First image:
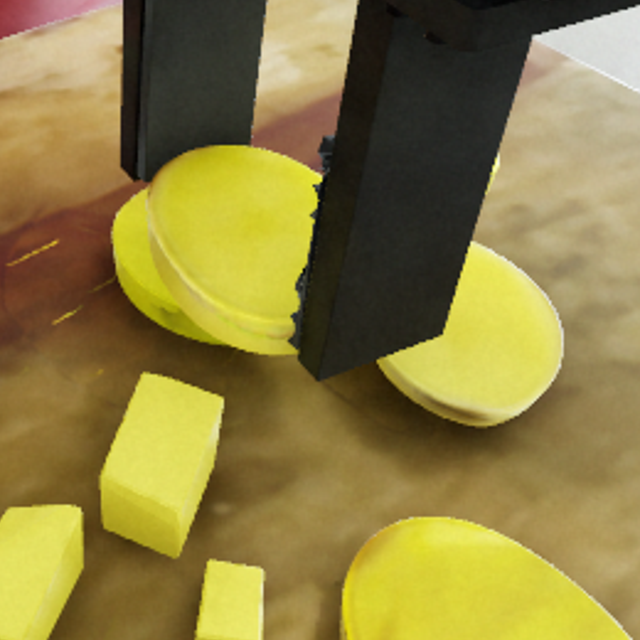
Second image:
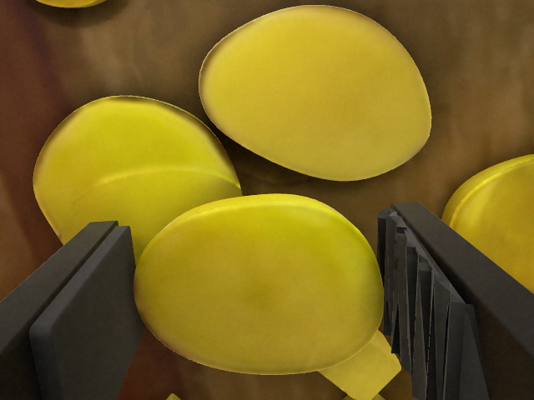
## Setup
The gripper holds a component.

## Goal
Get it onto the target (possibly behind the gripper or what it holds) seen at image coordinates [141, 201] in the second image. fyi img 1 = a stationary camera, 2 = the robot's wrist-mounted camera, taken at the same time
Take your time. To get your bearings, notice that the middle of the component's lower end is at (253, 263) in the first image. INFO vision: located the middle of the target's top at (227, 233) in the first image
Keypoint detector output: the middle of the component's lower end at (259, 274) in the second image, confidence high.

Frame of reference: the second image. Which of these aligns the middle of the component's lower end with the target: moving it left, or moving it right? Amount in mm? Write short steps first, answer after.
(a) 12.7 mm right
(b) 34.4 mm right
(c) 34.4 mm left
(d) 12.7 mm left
Leading end at (259, 274), target at (141, 201)
Gap along the axis ≈ 20.0 mm
Pushed straight on, it lands at (257, 245)
Its miss has a component of 124.1 px right
Scale that way ≈ 3.61 px/mm
Offset = 124.1 / 3.61 = 34.4 mm
=> c
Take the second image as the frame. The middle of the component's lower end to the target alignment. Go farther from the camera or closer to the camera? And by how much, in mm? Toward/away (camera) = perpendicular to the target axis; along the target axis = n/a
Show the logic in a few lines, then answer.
The second image: leading end at (259, 274), target at (141, 201)
The first image: leading end at (253, 263), target at (227, 233)
Let g be the gap along the axis, d the offset away from the second image's camera, and s the offset to the right in the second image
s ≈ 34.3 mm
In the second image it looks -1.5 mm out along the axis: 0.34 g + 0.88 d - 0.34 s = -1.5
In the first image it looks -5.6 mm out along the axis: 0.78 g - 0.17 d - 0.6 s = -5.6
Solving: g = 20.0 mm, d = 3.8 mm
=> 3.8 mm closer
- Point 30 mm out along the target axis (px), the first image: (240, 127)
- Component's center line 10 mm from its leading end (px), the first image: (258, 225)
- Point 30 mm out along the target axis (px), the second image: (112, 239)
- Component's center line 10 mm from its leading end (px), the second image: (260, 293)
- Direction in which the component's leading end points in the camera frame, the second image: [-0.03, -0.28, 0.96]
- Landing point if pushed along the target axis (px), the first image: (243, 334)
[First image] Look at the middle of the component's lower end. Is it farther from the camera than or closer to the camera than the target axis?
Closer
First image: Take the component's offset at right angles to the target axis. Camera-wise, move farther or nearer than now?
Farther
